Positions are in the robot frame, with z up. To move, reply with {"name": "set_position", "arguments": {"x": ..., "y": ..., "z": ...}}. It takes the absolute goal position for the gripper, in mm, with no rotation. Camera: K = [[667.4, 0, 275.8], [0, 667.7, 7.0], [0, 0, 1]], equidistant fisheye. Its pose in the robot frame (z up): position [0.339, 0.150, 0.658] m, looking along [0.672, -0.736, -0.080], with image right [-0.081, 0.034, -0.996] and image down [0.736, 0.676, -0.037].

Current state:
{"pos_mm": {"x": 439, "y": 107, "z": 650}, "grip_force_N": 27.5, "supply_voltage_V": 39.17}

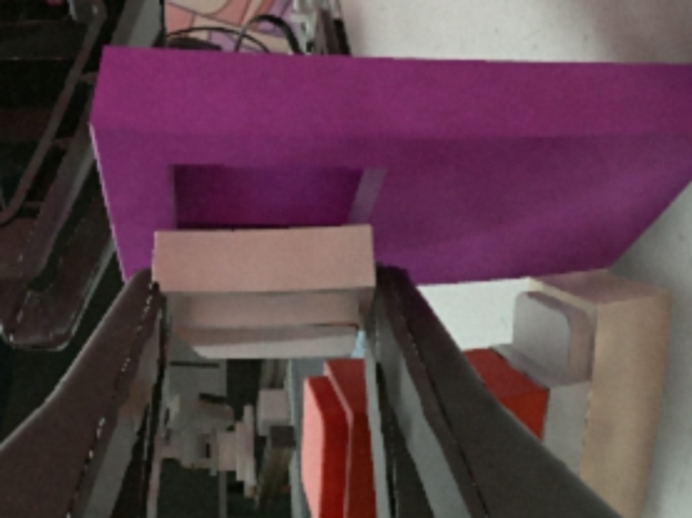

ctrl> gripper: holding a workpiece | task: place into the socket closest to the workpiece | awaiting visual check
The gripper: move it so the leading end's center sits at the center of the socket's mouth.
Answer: {"name": "set_position", "arguments": {"x": 436, "y": 101, "z": 650}}

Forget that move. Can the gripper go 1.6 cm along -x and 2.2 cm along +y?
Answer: {"name": "set_position", "arguments": {"x": 423, "y": 129, "z": 650}}
